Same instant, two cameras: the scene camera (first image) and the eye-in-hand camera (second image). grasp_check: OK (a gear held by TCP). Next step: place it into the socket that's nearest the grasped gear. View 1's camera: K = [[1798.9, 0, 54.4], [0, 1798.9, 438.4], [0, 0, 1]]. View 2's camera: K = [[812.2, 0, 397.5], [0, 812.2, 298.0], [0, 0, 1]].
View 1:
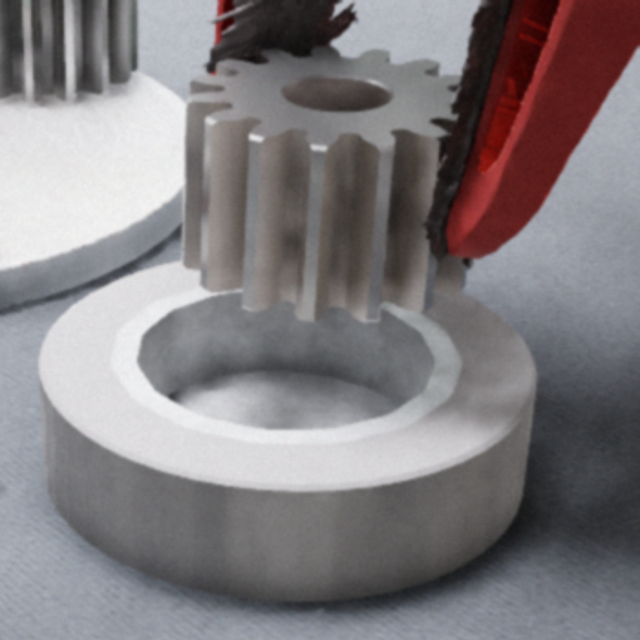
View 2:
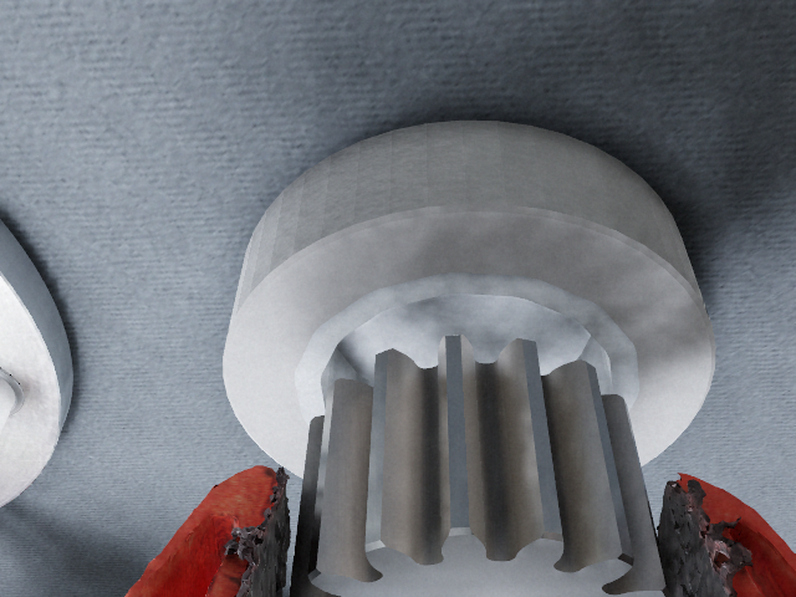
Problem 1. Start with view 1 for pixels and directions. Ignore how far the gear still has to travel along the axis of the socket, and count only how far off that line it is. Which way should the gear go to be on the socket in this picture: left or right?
left
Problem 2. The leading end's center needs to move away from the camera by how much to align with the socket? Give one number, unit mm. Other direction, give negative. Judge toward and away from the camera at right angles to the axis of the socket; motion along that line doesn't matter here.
-5.3
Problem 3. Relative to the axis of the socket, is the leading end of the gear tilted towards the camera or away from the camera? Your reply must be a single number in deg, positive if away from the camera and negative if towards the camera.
-1
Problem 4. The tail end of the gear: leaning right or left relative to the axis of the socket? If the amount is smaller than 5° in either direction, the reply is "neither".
neither
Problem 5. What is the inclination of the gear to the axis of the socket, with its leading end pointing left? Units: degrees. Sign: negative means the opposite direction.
1
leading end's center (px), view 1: (325,259)
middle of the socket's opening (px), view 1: (284,354)
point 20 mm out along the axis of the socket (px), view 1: (289,232)
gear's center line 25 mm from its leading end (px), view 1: (336,97)
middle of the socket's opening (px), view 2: (465,395)
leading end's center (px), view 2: (468,440)
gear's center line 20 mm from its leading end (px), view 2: (475,582)
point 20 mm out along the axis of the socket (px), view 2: (471,513)
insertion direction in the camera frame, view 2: [0.02, -0.71, 0.70]
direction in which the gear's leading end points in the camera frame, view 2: [0.02, -0.70, 0.72]
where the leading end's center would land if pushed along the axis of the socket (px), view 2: (464,363)
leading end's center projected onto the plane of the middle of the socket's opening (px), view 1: (321,339)
